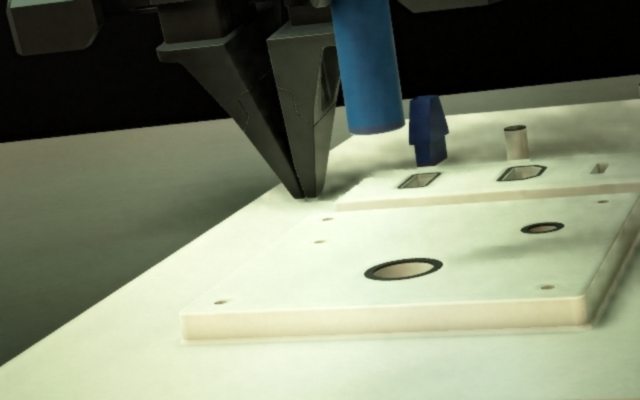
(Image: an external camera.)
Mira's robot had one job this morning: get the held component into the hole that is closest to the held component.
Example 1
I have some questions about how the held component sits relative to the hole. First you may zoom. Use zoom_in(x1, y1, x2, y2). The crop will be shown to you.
zoom_in(210, 0, 580, 370)
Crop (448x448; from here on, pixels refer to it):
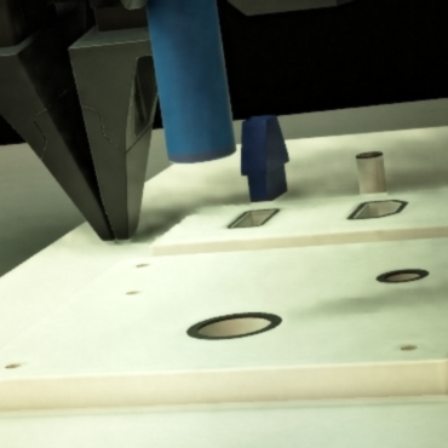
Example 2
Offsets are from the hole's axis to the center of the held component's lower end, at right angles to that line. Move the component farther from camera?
No
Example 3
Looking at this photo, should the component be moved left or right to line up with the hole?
It should be moved right.
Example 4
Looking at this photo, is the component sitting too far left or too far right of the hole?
It's sitting too far left.
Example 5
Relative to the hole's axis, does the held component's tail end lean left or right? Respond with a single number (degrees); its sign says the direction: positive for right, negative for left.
-0.2
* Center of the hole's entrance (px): (234, 325)
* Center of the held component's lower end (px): (202, 157)
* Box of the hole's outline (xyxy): [197, 315, 271, 336]
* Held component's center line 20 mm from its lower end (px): (190, 69)
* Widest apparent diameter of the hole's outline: 75 px
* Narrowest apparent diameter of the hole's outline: 19 px
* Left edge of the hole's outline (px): (196, 330)
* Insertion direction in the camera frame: [0.14, 0.97, 0.20]
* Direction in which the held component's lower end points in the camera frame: [0.15, 0.97, 0.19]
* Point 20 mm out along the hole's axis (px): (222, 241)
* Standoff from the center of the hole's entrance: 39.1 mm
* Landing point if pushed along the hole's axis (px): (225, 322)
